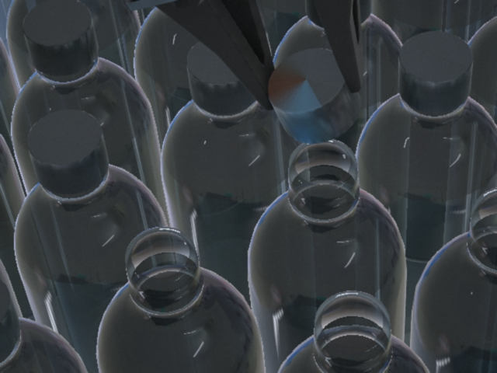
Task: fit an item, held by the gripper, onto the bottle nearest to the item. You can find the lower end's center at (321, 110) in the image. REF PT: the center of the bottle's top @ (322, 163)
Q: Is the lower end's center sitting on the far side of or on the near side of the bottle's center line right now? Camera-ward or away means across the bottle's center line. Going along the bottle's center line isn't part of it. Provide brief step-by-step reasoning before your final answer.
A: Lower end at (321, 110), bottle at (322, 163)
Gap along the axis ≈ 29.9 mm
Pushed straight on, it lands at (323, 168)
Its miss has a component of 5.1 px to the near side
Scale that way ≈ 2.11 px/mm
Offset = 5.1 / 2.11 = 2.4 mm
So: Near side

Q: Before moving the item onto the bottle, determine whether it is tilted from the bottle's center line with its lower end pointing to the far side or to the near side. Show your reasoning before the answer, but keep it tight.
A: Lower end at (321, 110)
10 mm back along its center line: (312, 92)
If it were straight, that would be at (320, 90)
The difference has a component of 1.1 px to the near side
At about 2.15 px/mm, that's 1.1 / 2.15 = 0.5 mm
Its back end leans asin(0.5 / 10) = 3° that way, so its lower end points to the far side
So: Far side

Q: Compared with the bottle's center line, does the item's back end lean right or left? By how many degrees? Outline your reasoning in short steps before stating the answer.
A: Lower end at (321, 110)
10 mm back along its center line: (312, 92)
If it were straight, that would be at (320, 90)
The difference has a component of 8.0 px left
At about 2.99 px/mm, that's 8.0 / 2.99 = 2.7 mm
Its back end leans asin(2.7 / 10) = 16° that way, so its lower end points right
So: 16 degrees left

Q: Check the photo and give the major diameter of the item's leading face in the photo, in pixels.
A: 82

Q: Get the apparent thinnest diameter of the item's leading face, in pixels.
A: 60

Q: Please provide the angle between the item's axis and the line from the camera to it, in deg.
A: 43

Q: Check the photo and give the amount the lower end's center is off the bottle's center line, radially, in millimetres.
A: 2.4
